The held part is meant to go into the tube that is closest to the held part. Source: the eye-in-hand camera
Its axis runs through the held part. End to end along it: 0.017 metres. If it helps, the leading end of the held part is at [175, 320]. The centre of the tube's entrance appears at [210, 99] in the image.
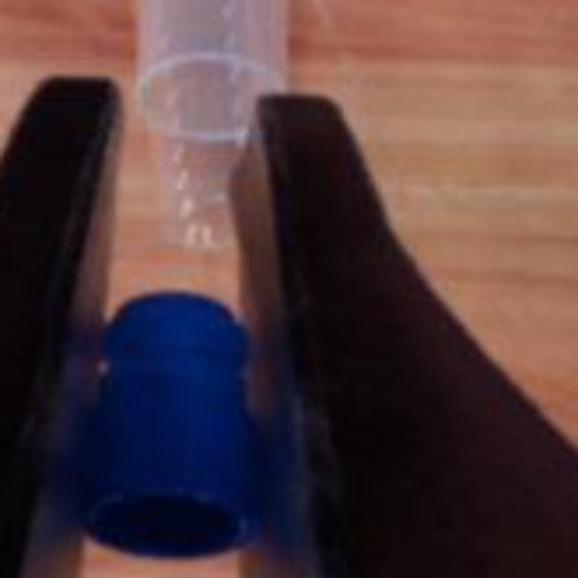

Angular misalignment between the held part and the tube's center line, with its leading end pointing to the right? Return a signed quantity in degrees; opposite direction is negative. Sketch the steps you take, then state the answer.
Leading end at [175, 320]
10 mm back along its center line: [170, 441]
If it were straight, that would be at [169, 442]
The difference has a component of 1.3 px to the right
At about 13.7 px/mm, that's 1.3 / 13.7 = 0.1 mm
Its tail end leans asin(0.1 / 10) = 1° that way, so its leading end points to the left
So: -1

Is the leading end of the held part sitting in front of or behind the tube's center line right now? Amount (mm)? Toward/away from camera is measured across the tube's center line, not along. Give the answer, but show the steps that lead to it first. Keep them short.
Leading end at [175, 320], tube at [210, 99]
Gap along the axis ≈ 20.1 mm
Pushed straight in, it lands at [186, 97]
Its miss has a component of 1.2 px toward the viewer
Scale that way ≈ 6.83 px/mm
Offset = 1.2 / 6.83 = 0.2 mm
So: in front, 0.2 mm
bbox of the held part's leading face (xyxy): [103, 285, 247, 353]
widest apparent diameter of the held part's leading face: 145 px
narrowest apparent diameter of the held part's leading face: 67 px
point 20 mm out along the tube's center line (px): [201, 322]
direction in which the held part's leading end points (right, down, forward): [0.07, -0.87, 0.49]
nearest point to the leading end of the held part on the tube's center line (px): [201, 322]
